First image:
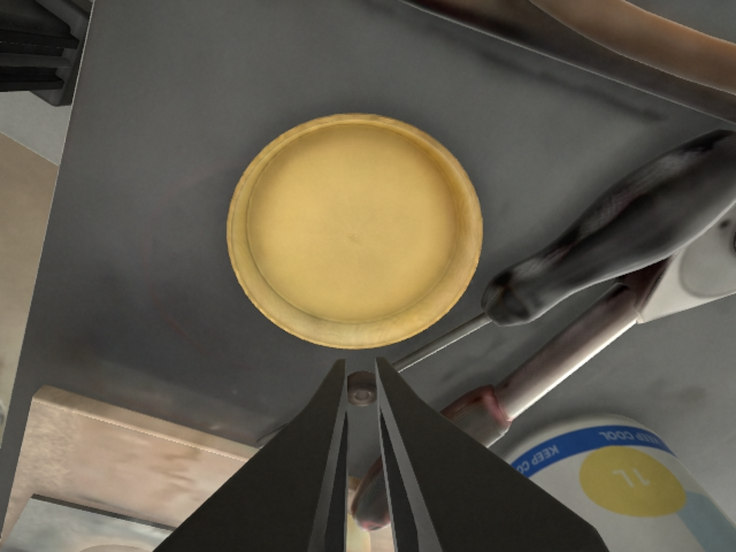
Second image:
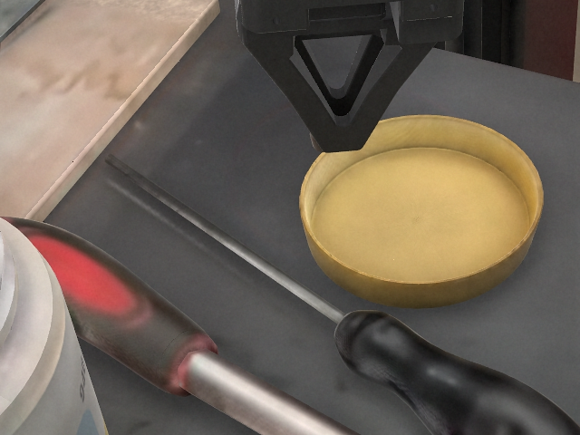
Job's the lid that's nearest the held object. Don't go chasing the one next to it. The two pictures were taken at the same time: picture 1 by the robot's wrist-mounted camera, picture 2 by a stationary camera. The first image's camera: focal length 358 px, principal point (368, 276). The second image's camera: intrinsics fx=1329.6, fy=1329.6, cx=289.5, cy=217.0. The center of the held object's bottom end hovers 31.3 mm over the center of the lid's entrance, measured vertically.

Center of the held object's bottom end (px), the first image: (361, 380)
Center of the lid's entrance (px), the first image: (357, 251)
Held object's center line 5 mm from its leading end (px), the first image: (362, 393)
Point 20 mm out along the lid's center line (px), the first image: (358, 278)
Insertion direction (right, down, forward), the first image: [-0.05, -0.48, 0.87]
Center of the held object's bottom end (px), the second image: (328, 142)
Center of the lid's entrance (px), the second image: (419, 193)
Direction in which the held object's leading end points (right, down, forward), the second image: [0.23, 0.68, 0.70]
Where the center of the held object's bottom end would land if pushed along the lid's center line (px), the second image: (334, 203)
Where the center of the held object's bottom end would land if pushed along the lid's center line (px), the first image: (358, 324)
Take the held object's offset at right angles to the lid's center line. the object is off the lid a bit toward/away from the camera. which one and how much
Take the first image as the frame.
away, 32 mm
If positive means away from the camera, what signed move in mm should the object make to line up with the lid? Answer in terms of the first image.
-32 mm
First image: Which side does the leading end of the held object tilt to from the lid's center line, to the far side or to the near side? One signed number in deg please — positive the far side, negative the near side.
-7.9
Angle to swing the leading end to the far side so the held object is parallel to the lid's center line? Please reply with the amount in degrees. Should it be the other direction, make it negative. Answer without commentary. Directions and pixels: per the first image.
7.9
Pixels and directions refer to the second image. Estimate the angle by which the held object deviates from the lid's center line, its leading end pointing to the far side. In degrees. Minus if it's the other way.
0.9
